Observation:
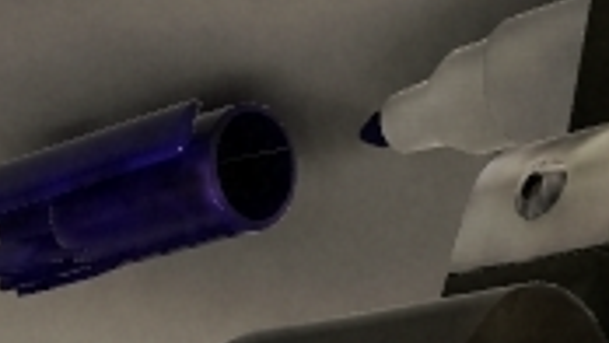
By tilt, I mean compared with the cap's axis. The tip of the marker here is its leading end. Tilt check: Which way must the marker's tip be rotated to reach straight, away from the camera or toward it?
The tip must be rotated 14° toward the camera.
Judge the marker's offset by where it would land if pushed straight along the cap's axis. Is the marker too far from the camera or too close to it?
Too far from the camera, by 4.6 mm.
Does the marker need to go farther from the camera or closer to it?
Closer to the camera, by 4.6 mm.
